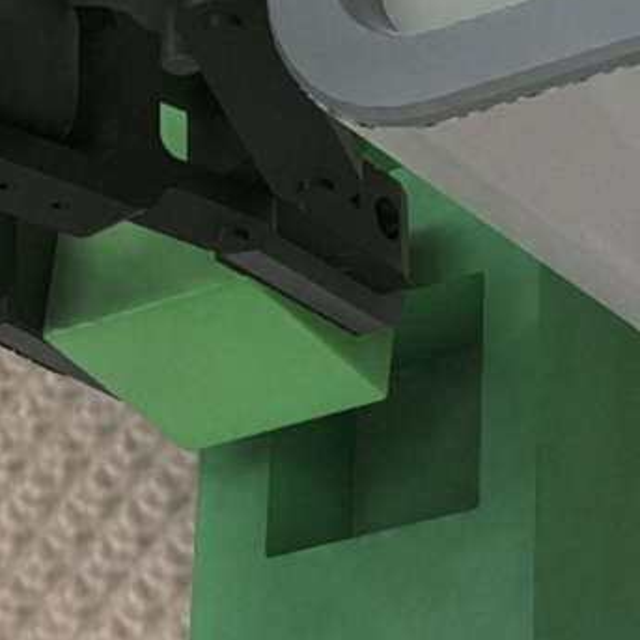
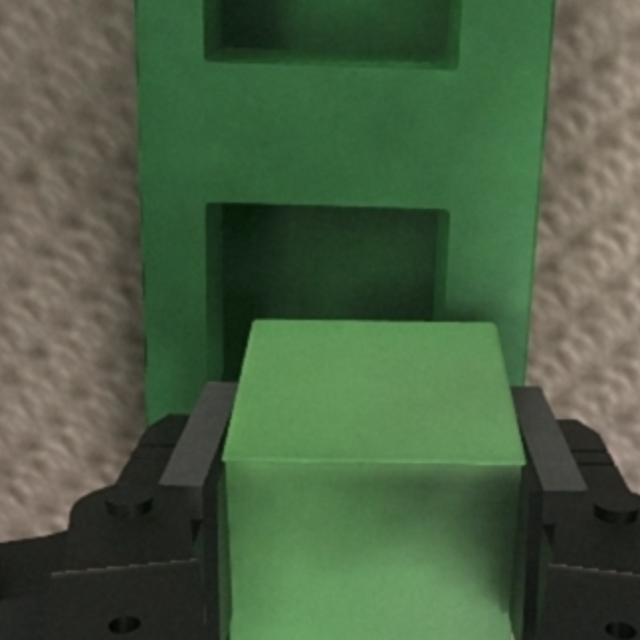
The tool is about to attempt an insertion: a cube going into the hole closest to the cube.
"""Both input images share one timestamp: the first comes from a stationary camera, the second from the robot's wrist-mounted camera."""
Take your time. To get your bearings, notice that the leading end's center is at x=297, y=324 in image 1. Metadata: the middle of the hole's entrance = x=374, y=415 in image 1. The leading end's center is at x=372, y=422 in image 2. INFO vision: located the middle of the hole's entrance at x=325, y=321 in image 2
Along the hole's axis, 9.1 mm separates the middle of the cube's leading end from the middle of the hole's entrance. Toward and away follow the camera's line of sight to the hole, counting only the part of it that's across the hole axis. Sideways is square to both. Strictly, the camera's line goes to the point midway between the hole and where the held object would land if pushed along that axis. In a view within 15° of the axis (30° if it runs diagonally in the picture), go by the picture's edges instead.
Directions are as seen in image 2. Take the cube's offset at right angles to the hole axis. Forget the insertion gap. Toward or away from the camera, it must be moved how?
Toward the camera
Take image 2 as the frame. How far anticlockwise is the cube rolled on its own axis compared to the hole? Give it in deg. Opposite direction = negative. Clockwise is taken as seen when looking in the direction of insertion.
1
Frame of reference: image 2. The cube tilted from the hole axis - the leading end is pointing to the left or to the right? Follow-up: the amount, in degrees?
Right, 1°
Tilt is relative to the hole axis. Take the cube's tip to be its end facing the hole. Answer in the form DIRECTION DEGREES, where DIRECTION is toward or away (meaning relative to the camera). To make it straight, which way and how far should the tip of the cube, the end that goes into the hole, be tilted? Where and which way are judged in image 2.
away 7
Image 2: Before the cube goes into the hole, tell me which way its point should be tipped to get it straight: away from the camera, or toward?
Away
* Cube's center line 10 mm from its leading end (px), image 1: x=259, y=290
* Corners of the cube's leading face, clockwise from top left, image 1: x=212, y=252, x=410, y=192, x=389, y=400, x=185, y=455
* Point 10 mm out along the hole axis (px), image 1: x=334, y=391
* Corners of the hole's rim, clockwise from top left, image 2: x=205, y=201, x=450, y=209, x=438, y=432, x=207, y=427
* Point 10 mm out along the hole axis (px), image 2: x=323, y=344
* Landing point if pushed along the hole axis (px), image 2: x=372, y=398
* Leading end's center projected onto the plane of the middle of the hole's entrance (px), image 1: x=333, y=347
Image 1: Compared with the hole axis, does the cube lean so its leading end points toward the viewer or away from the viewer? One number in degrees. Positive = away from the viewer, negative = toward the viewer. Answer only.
-4
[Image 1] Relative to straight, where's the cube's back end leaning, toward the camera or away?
It's leaning away from the camera.
